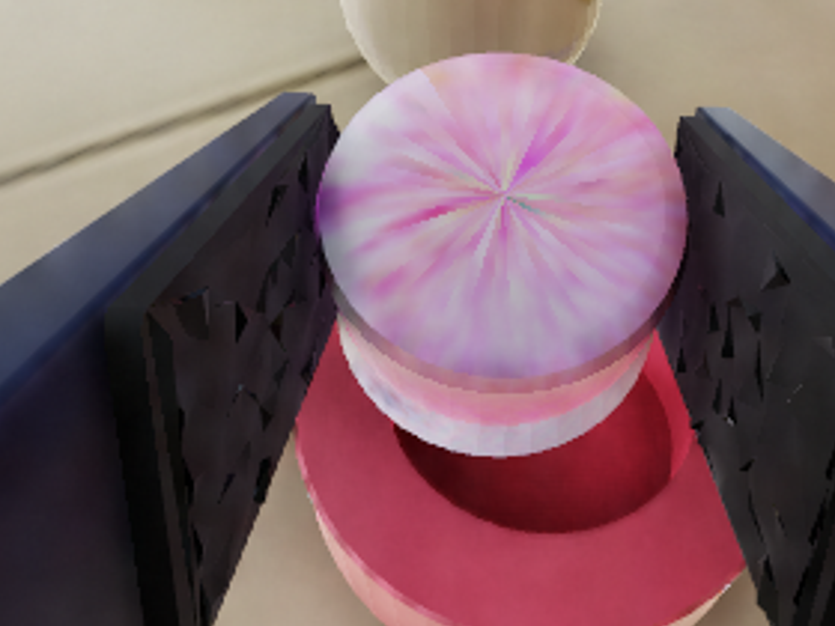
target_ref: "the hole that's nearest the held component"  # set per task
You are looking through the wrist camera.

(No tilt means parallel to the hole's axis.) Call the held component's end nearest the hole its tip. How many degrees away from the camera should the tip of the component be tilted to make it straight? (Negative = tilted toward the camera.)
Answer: -14°

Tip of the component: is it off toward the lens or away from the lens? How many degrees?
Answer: Away from the lens, 14°

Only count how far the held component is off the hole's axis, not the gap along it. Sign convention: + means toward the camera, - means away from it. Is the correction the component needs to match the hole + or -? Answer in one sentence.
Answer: The correction is +.

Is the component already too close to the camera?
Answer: No

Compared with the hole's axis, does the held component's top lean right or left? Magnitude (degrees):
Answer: right, 1 degree
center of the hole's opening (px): [541, 379]
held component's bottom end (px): [496, 295]
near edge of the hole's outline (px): [526, 532]
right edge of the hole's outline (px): [697, 399]
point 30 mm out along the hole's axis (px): [565, 235]
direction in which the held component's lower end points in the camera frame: [-0.01, 0.42, 0.91]

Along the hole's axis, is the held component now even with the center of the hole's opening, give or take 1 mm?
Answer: no
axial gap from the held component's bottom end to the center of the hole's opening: 15.4 mm
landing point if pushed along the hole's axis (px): [491, 361]
